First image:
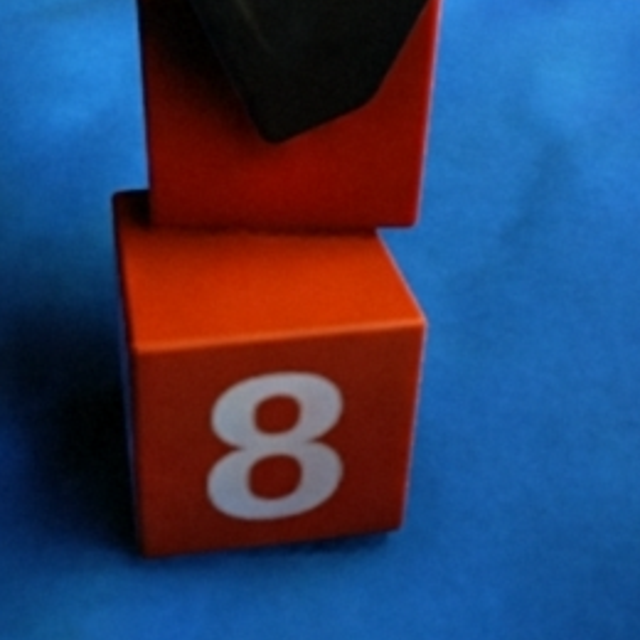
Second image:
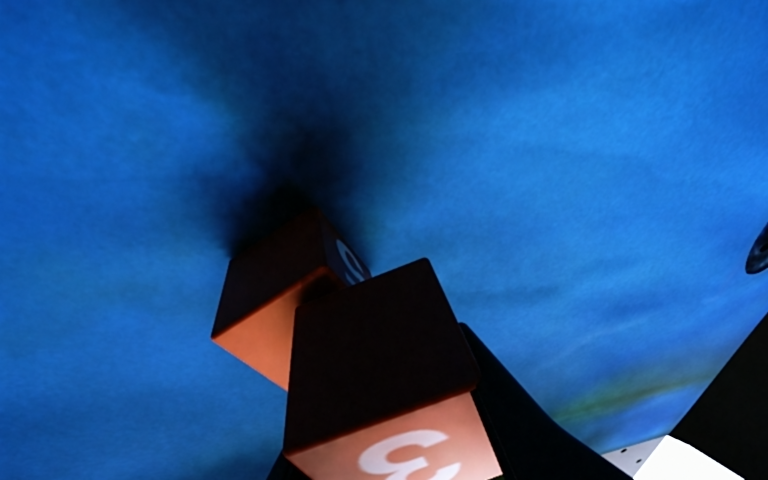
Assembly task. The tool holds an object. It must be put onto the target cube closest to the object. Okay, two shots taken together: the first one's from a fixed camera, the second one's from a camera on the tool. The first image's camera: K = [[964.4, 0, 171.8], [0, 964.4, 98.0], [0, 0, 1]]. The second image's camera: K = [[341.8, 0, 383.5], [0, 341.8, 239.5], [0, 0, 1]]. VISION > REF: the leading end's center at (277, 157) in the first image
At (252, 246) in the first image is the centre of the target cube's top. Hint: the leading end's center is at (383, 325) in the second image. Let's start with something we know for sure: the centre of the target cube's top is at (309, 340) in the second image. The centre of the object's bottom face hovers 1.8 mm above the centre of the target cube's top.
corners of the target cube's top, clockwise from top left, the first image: (109, 187), (347, 169), (432, 321), (126, 349)
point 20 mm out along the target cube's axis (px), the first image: (255, 82)
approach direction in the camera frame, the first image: [0.02, 0.90, 0.44]
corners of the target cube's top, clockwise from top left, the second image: (206, 340), (325, 264), (395, 341), (296, 400)
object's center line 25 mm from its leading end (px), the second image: (406, 434)
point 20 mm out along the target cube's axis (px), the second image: (315, 424)
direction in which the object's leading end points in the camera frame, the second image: [-0.16, -0.53, 0.83]
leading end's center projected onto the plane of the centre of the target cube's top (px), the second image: (381, 319)
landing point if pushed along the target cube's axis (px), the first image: (277, 170)

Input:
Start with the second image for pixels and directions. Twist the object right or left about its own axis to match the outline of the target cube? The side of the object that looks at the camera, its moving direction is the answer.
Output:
left

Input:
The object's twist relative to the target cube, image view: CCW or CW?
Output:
CW

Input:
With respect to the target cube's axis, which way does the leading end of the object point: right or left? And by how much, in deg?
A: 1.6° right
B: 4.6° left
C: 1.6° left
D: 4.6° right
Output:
D

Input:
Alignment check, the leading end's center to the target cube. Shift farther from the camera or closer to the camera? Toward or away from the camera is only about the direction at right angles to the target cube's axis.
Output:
farther

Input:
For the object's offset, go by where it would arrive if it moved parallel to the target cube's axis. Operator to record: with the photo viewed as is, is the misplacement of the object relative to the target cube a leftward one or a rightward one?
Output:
Rightward

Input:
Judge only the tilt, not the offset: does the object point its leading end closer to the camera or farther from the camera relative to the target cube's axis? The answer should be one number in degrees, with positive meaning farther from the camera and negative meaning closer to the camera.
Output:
-0.3

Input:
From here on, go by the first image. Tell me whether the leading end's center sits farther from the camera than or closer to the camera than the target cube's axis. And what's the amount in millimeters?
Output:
farther, 17 mm
